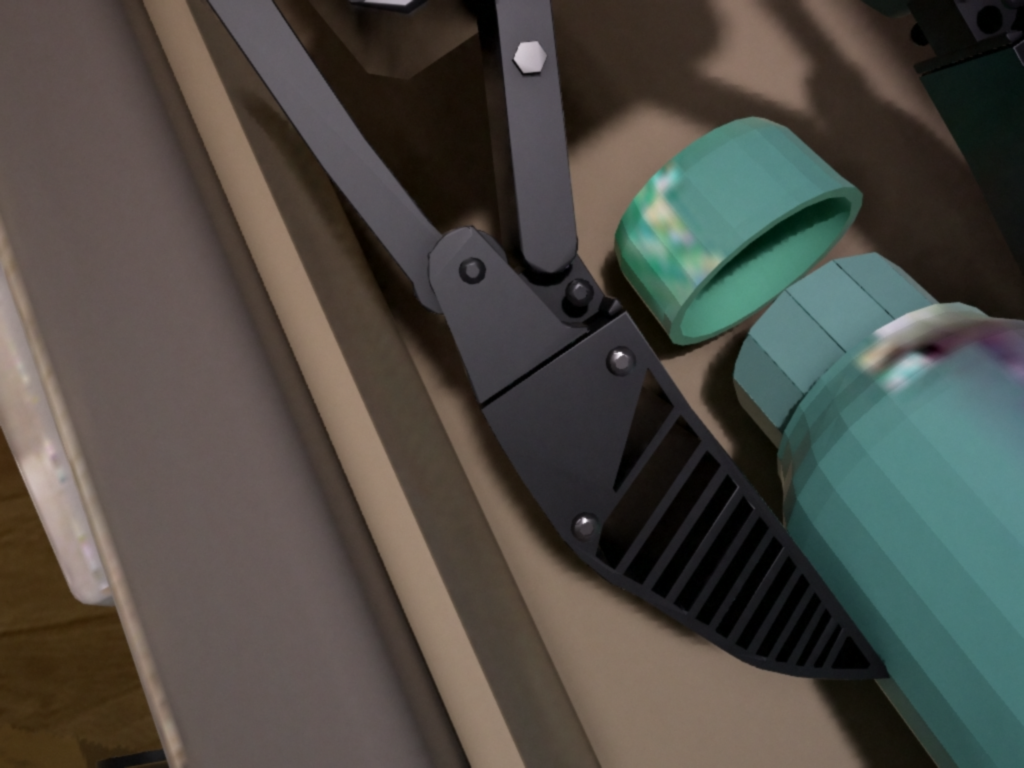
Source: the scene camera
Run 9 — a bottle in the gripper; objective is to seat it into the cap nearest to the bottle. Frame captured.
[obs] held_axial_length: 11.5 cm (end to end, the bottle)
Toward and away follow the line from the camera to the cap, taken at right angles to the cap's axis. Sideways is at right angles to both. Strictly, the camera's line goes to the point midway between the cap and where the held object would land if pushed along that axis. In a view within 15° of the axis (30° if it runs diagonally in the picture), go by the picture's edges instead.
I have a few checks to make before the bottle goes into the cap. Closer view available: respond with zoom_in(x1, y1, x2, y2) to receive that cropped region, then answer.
zoom_in(484, 130, 1024, 670)
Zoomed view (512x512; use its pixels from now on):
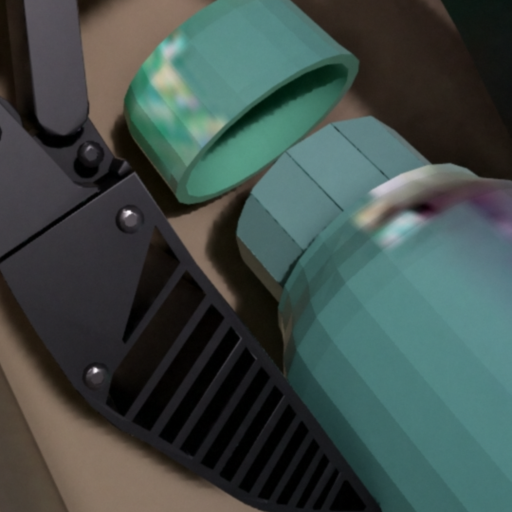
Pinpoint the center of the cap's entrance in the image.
[267, 132]
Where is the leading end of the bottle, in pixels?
[317, 195]
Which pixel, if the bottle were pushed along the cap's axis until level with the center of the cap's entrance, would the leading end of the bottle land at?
[265, 132]
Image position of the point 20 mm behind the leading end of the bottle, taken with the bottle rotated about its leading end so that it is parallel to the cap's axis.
[390, 285]
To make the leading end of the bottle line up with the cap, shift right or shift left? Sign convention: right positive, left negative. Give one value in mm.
0.2
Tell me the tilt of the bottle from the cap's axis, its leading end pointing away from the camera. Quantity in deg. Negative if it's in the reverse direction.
19
